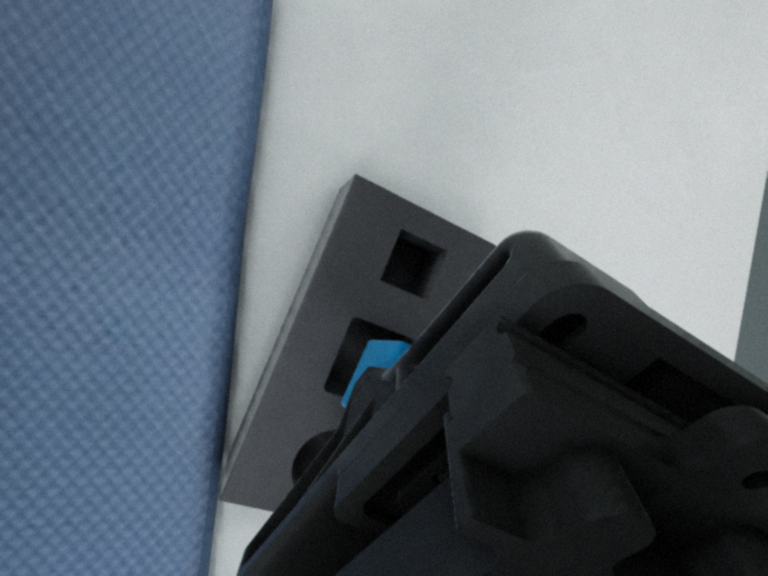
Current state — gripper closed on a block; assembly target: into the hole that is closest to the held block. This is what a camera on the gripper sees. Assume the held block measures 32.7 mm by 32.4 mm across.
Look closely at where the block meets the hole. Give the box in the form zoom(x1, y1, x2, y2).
zoom(270, 270, 480, 480)
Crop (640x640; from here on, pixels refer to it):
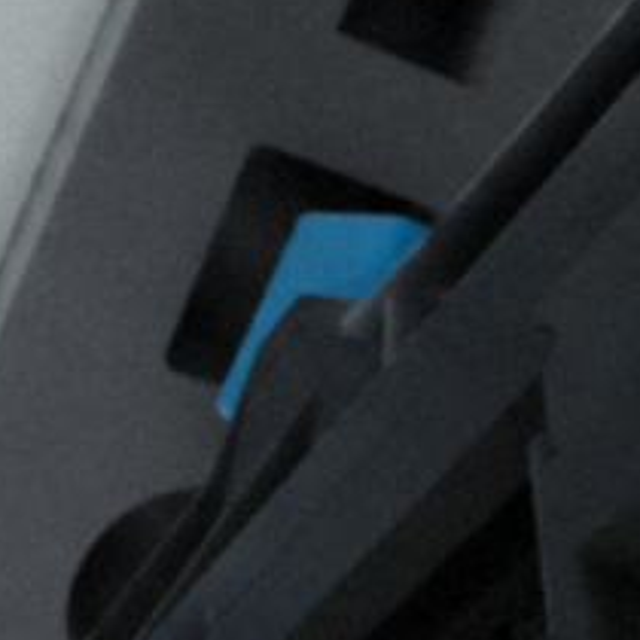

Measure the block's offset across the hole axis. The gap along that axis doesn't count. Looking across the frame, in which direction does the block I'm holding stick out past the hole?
To the right.

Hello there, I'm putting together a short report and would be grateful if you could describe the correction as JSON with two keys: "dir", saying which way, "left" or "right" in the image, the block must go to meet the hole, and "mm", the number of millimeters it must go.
{"dir": "left", "mm": 3}

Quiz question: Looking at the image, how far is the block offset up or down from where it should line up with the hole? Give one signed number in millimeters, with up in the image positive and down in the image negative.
-7 mm

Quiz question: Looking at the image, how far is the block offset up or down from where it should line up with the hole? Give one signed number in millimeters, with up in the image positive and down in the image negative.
-7 mm

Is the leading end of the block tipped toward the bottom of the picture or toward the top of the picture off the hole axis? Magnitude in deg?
down, 12°

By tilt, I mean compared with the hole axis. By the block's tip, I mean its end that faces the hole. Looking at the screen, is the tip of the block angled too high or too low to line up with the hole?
Too low

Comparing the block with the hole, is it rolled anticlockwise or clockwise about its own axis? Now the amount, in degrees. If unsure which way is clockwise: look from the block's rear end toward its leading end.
clockwise, 6°

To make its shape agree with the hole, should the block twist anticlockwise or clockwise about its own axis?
anticlockwise
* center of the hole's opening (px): (315, 291)
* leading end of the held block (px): (351, 350)
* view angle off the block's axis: 21°
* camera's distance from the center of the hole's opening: 19.2 cm
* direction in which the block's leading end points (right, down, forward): [-0.33, 0.13, 0.93]
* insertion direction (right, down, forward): [-0.29, -0.08, 0.95]
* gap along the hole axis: 11 mm
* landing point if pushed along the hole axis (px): (332, 329)
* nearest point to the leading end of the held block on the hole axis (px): (334, 310)
